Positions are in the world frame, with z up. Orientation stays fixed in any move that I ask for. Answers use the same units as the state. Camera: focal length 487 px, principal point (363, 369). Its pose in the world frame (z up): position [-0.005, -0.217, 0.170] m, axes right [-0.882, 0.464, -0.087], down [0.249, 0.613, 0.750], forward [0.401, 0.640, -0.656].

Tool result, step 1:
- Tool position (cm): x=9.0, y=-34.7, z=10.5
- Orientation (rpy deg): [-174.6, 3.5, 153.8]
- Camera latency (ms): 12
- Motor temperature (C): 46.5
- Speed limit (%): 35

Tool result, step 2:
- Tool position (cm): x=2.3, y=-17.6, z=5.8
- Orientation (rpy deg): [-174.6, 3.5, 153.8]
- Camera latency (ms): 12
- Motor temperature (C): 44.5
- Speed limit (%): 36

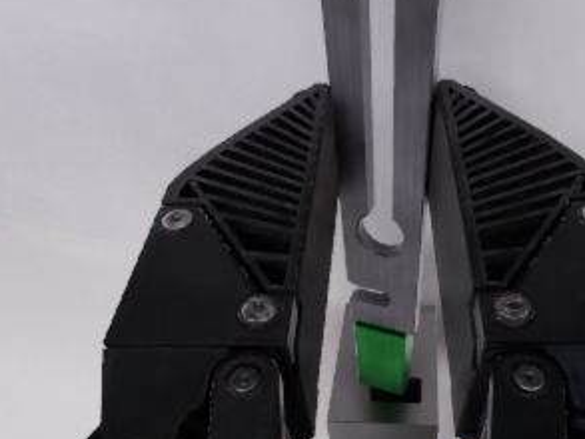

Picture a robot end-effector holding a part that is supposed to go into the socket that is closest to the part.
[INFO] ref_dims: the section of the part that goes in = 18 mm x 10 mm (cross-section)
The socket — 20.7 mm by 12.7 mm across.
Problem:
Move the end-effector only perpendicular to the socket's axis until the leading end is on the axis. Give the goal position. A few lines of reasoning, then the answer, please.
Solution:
Now at x=2.3, y=-17.6, z=5.8
Move by x=-0.4, y=0.2, z=0.1
x: 2.3 - 0.4 = 1.9
y: -17.6 + 0.2 = -17.4
z: 5.8 + 0.1 = 5.9
Answer: x=1.9, y=-17.4, z=5.9
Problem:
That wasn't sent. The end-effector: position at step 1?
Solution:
x=9.0, y=-34.7, z=10.5
